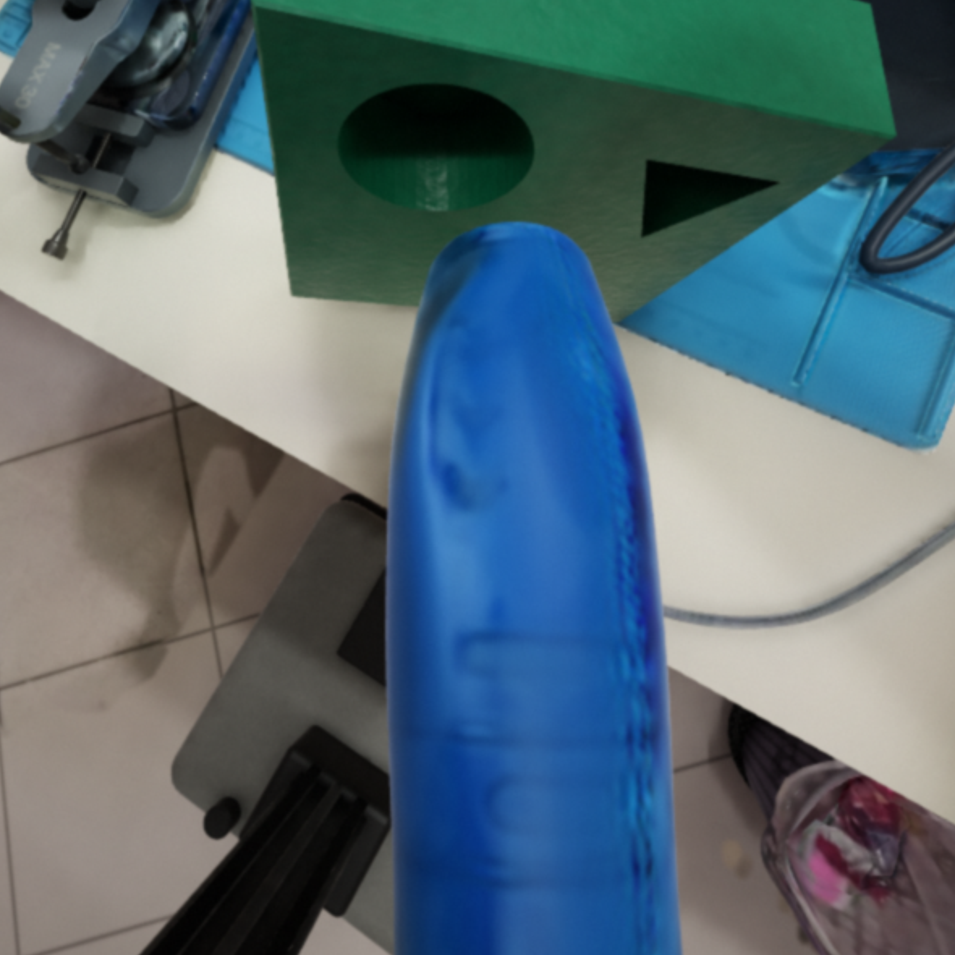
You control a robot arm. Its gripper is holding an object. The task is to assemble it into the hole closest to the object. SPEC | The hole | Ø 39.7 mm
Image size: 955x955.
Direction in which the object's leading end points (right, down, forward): [-0.01, -0.93, 0.37]
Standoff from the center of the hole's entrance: 26 mm
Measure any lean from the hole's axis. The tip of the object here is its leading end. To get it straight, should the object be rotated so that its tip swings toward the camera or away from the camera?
Toward the camera
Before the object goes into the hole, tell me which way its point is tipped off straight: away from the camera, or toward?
Away
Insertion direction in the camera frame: [-0.02, -0.98, 0.20]
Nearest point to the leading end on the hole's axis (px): [438, 277]
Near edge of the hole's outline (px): [428, 83]
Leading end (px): [508, 267]
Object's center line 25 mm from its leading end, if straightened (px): [512, 396]
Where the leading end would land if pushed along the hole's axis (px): [504, 144]
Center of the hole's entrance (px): [437, 158]
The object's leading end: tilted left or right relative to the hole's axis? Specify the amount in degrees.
0.5° right
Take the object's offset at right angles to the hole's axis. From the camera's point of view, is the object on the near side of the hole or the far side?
The near side.
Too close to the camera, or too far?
Too close.
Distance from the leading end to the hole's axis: 14 mm
